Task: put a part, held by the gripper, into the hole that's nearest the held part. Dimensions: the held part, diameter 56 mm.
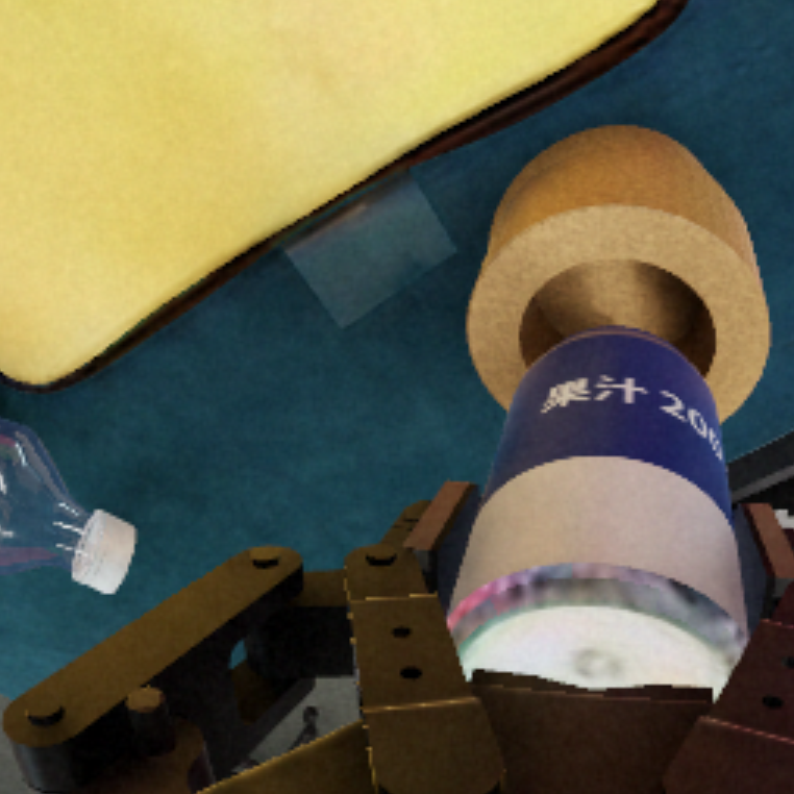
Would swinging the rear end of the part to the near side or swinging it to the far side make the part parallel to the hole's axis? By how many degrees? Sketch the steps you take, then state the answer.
If it were straight, the part would be seen about 41° from end-on
It's seen about 31° from end-on
Its rear end leans 41 - 31 = 10° to the near side, so its leading end points to the far side
So: far side, 10°

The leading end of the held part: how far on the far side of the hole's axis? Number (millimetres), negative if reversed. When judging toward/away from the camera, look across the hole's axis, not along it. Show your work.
Leading end at (615, 405), hole at (617, 344)
Gap along the axis ≈ 13.7 mm
Pushed straight in, it lands at (617, 375)
Its miss has a component of 30.1 px to the far side
Scale that way ≈ 2.74 px/mm
Offset = 30.1 / 2.74 = 11.0 mm
So: 11.0
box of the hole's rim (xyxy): [519, 258, 716, 418]
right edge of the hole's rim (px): (715, 351)
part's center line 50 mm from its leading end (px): (606, 518)
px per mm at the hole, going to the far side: 2.8
